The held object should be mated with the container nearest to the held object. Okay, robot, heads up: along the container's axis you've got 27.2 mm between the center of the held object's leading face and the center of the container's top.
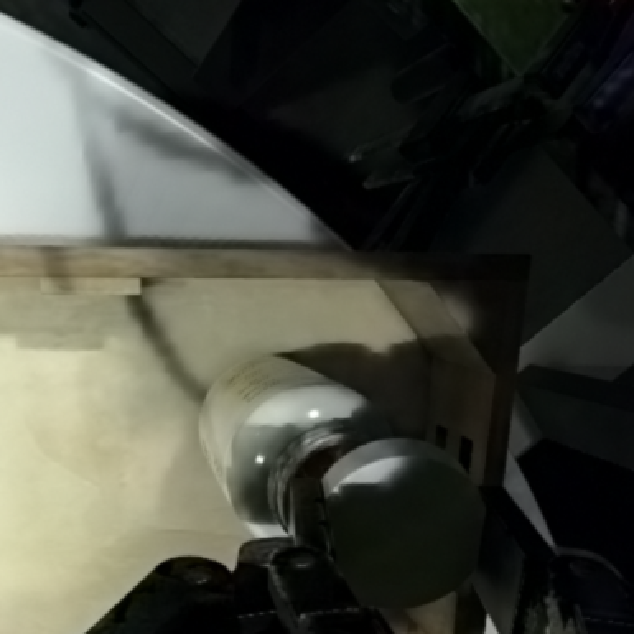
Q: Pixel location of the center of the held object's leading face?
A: (392, 514)
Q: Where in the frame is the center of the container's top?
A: (341, 497)
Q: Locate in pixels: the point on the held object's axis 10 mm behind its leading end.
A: (400, 534)
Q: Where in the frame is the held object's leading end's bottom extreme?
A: (386, 585)
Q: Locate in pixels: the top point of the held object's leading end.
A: (399, 437)
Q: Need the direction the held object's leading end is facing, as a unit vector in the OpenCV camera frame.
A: [0.03, -0.37, 0.93]
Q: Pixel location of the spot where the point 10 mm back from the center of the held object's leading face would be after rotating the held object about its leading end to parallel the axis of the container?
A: (410, 530)
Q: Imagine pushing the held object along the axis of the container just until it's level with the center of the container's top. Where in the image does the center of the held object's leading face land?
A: (353, 480)
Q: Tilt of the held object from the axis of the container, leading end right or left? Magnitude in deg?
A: right, 13°
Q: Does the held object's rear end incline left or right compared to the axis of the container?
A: left
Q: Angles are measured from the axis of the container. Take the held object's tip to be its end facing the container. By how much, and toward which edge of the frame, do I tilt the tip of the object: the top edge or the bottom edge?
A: 5° toward the bottom edge
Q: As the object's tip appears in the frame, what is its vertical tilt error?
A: Tip tilted up
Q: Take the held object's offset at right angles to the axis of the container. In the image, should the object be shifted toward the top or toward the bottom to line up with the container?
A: Toward the bottom
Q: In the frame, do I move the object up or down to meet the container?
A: down
